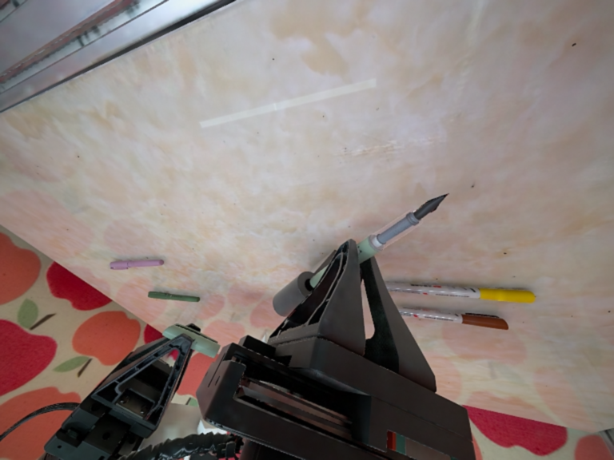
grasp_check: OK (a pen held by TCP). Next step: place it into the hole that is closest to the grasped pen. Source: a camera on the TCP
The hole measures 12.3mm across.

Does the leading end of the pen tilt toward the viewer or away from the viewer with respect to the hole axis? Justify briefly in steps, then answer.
If it were straight, the pen would be seen about 41° from end-on
It's seen about 34° from end-on
Its tail end leans 41 - 34 = 7° toward the viewer, so its leading end points away from the viewer
=> Away
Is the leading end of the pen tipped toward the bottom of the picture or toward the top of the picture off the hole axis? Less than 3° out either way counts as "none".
none
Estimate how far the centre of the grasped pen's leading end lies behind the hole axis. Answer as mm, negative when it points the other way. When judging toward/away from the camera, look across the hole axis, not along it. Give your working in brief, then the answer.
Leading end at (314, 283), hole at (310, 285)
Gap along the axis ≈ 1.7 mm
Pushed straight in, it lands at (313, 283)
Its miss has a component of 2.9 px away from the viewer
Scale that way ≈ 0.86 px/mm
Offset = 2.9 / 0.86 = 3.4 mm
=> 3.4
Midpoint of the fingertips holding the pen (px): (354, 251)
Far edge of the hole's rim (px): (314, 282)
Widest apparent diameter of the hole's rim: 14 px
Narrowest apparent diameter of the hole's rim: 11 px
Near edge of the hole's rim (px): (306, 288)
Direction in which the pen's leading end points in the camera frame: [-0.44, 0.50, 0.74]
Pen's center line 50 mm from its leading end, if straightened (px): (350, 257)
